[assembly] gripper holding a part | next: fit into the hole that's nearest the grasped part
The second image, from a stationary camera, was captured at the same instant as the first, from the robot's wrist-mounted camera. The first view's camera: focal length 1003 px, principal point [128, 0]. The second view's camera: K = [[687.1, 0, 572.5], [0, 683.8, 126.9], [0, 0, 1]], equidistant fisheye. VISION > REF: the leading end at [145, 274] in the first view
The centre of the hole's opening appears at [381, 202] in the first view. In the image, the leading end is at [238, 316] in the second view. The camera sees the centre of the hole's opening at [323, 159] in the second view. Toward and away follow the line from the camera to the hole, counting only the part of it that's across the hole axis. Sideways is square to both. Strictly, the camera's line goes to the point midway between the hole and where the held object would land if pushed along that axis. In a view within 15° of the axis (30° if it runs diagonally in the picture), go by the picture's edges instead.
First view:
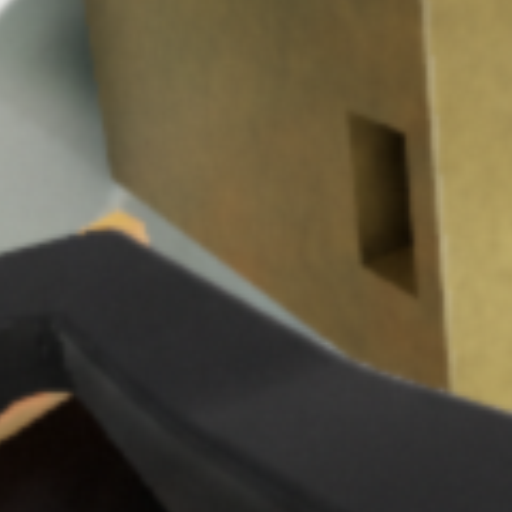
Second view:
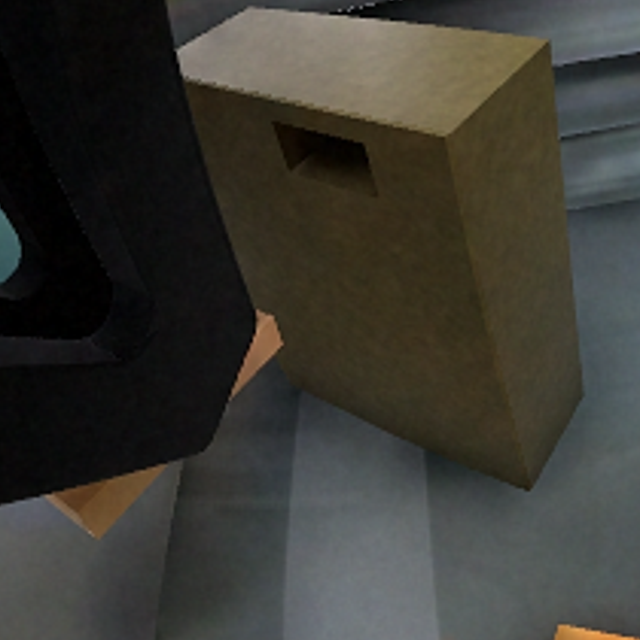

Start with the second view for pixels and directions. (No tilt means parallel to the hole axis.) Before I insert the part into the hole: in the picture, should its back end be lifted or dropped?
Dropped
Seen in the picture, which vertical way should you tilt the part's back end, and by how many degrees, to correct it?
Down, 2°
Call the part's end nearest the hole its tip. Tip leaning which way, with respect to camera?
Away from the camera.
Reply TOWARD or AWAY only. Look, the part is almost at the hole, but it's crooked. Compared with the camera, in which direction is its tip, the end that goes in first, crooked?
AWAY
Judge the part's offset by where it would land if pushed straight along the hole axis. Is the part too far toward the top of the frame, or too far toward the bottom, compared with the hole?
Too far toward the bottom
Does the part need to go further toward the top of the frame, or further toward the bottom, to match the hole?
Further toward the top
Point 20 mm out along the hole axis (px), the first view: [180, 277]
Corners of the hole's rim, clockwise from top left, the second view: [272, 121], [364, 143], [379, 199], [289, 172]
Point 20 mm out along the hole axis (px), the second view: [203, 263]
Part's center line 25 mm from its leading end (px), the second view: [74, 473]
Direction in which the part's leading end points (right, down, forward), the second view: [0.31, -0.39, 0.87]
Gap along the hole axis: 20.3 mm
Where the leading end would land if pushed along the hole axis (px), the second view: [351, 206]
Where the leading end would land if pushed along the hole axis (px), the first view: [339, 204]
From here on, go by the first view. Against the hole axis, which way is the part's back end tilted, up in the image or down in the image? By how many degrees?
Down, 10°
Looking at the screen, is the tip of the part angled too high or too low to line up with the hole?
Too high
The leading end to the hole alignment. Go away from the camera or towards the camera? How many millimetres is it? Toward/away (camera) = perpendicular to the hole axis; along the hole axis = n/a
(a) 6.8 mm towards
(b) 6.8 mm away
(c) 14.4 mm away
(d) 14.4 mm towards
a
